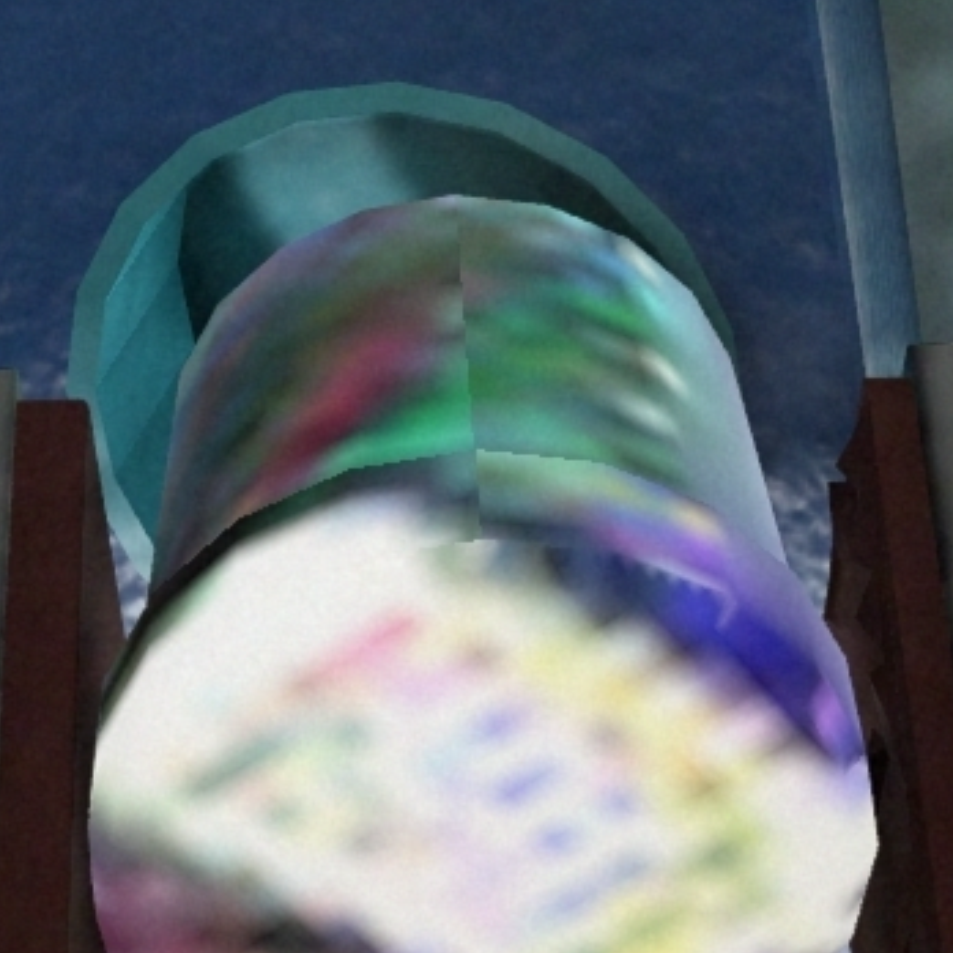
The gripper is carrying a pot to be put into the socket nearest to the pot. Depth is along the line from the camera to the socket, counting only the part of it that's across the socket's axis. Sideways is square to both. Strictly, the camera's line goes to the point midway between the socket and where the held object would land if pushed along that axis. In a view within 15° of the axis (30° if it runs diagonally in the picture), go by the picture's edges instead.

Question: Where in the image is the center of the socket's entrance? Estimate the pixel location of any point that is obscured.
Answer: (401, 408)

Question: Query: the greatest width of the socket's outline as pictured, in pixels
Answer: 626 px

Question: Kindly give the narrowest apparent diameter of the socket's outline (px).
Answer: 557 px

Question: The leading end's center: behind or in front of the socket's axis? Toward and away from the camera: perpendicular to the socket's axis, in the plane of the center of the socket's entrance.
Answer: In front

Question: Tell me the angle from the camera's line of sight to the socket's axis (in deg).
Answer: 27°

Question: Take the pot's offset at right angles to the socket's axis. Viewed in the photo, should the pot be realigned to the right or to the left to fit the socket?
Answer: Left

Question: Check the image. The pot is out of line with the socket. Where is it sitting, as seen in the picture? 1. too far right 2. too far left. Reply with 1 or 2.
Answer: 1

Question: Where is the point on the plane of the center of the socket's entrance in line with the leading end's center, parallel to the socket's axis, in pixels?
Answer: (469, 407)

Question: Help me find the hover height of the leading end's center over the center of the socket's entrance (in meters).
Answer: 0.0038 m

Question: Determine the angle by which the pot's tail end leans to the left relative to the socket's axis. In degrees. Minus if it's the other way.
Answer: -14

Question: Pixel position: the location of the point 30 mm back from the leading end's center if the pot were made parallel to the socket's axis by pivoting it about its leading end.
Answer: (336, 748)

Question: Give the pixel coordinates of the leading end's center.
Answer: (456, 439)

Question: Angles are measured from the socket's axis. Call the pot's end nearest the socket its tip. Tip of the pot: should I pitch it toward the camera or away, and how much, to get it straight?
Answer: Away, 6°

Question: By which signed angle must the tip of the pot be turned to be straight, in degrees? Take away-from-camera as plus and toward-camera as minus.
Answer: +6°

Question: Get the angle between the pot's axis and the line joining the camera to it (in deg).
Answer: 35°

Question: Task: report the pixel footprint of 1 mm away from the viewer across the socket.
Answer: 17.8

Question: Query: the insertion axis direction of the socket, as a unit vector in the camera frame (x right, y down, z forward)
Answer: [0.15, -0.35, 0.92]
